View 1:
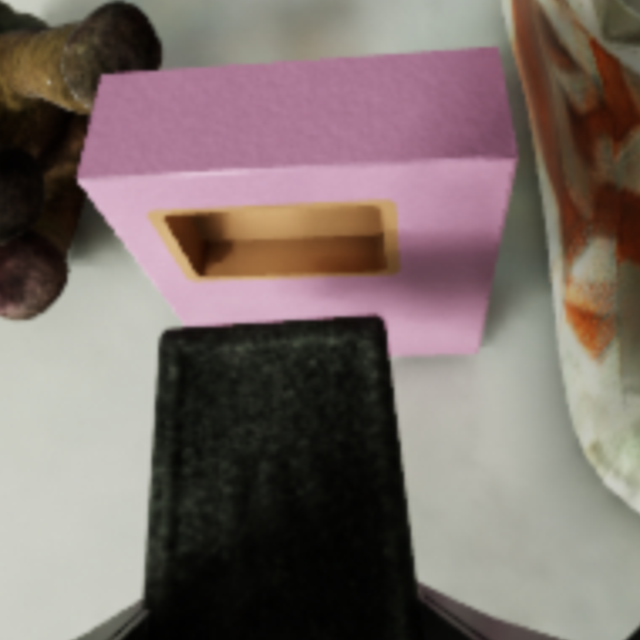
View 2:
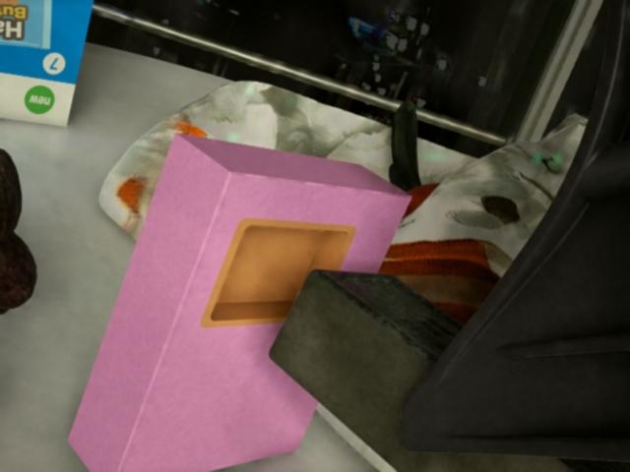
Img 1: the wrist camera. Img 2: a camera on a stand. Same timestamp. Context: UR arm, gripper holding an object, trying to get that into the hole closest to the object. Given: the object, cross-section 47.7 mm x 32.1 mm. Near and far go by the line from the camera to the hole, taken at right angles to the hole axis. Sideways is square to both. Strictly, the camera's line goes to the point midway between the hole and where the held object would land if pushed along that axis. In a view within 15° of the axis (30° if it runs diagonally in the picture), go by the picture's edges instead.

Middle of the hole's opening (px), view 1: [280, 245]
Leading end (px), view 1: [277, 342]
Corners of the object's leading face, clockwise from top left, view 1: [158, 325], [384, 310], [378, 356], [186, 369]
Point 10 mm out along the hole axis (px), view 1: [279, 282]
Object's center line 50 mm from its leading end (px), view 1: [285, 606]
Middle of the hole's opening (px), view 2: [282, 274]
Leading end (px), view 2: [331, 311]
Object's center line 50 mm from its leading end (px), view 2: [451, 406]
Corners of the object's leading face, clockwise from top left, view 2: [309, 265], [391, 272], [349, 349], [263, 355]
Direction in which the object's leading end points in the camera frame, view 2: [-0.68, -0.49, 0.54]
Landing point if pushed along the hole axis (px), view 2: [283, 273]
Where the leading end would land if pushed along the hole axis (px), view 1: [281, 244]
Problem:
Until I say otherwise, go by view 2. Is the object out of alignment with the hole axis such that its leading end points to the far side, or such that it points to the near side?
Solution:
Near side
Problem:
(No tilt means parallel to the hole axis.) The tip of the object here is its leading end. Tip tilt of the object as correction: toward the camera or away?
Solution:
As correction, the tip should be tilted 4° away from the camera.
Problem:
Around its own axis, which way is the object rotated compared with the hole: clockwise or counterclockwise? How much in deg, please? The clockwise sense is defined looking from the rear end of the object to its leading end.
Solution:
Clockwise, 5°
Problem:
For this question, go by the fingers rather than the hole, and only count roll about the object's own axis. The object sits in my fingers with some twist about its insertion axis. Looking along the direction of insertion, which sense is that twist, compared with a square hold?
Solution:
Counterclockwise
